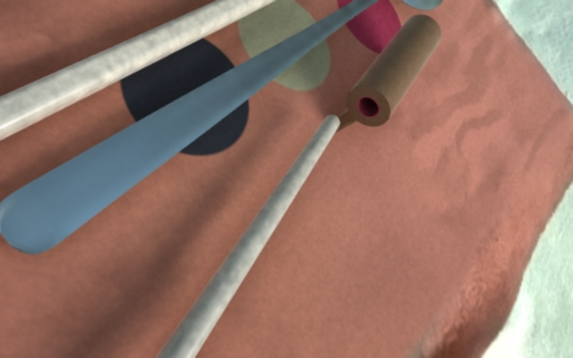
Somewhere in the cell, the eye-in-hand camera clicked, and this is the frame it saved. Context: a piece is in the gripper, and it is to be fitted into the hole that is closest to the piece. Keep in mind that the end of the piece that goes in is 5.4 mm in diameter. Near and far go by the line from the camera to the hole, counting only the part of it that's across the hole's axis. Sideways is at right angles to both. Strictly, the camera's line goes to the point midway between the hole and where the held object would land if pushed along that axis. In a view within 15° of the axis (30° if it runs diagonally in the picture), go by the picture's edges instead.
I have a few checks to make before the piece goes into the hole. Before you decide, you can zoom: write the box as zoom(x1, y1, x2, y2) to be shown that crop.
zoom(280, 60, 400, 180)
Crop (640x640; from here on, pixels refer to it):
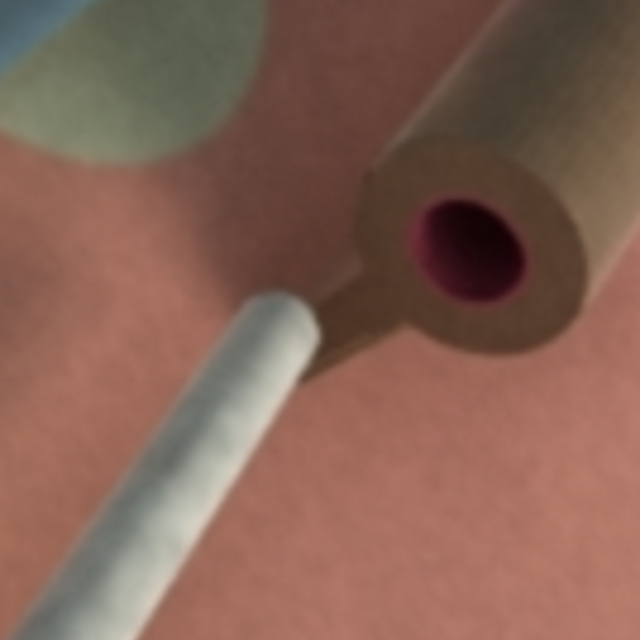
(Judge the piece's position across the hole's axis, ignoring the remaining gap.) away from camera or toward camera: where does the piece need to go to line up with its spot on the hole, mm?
toward camera, 5.1 mm
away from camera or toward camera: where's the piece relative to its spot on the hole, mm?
away from camera, 5.1 mm
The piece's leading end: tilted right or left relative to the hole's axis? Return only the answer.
left
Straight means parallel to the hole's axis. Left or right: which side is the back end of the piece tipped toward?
Right
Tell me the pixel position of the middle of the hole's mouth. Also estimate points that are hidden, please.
(468, 251)
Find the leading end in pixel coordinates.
(286, 318)
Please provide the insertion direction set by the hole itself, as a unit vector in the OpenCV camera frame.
[0.49, -0.63, 0.61]
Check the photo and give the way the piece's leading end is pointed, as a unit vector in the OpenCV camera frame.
[0.45, -0.66, 0.60]
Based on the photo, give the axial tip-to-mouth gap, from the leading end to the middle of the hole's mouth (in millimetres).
7.5
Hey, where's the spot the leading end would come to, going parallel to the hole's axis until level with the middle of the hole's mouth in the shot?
(343, 245)
